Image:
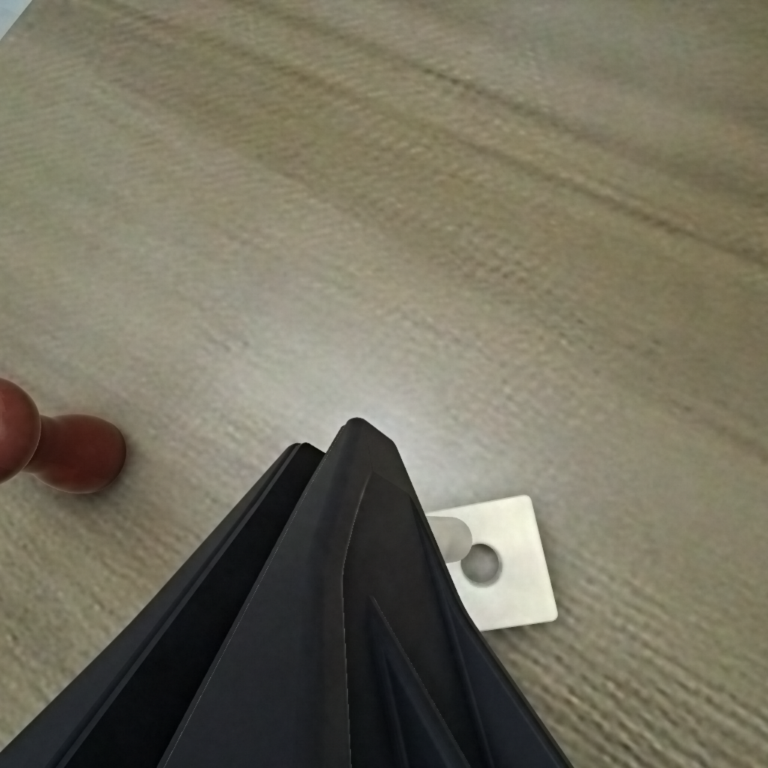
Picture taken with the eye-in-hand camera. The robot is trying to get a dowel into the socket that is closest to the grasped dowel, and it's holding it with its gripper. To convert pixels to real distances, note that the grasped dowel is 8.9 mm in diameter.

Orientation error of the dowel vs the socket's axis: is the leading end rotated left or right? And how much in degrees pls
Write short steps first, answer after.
Leading end at (451, 539)
10 mm back along its center line: (435, 540)
If it were straight, that would be at (450, 539)
The difference has a component of 15.4 px left
At about 5.35 px/mm, that's 15.4 / 5.35 = 2.9 mm
Its back end leans asin(2.9 / 10) = 17° that way, so its leading end points right
Answer: 17 degrees right
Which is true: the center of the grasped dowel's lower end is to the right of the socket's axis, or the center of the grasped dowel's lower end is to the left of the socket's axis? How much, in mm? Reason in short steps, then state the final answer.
Leading end at (451, 539), socket at (481, 565)
Gap along the axis ≈ 23.1 mm
Pushed straight in, it lands at (453, 539)
Its miss has a component of 27.5 px left
Scale that way ≈ 4.24 px/mm
Offset = 27.5 / 4.24 = 6.5 mm
Answer: 6.5 mm left
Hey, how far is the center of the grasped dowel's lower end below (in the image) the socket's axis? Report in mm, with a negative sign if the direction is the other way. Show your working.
Leading end at (451, 539), socket at (481, 565)
Gap along the axis ≈ 23.1 mm
Pushed straight in, it lands at (453, 539)
Its miss has a component of 25.4 px toward the top of the picture
Scale that way ≈ 4.36 px/mm
Offset = 25.4 / 4.36 = 5.8 mm
Answer: -5.8
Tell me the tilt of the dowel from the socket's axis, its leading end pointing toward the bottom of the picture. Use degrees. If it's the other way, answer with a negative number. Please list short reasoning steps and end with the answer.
Leading end at (451, 539)
10 mm back along its center line: (435, 540)
If it were straight, that would be at (450, 539)
The difference has a component of 1.2 px toward the bottom of the picture
At about 5.5 px/mm, that's 1.2 / 5.5 = 0.2 mm
Its back end leans asin(0.2 / 10) = 1° that way, so its leading end points toward the top of the picture
Answer: -1
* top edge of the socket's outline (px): (480, 542)
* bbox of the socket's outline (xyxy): [459, 542, 503, 587]
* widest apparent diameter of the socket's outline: 46 px
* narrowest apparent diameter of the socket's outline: 43 px
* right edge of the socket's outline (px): (503, 565)
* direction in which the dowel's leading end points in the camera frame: [0.40, 0.21, 0.89]
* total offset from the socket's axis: 8.7 mm
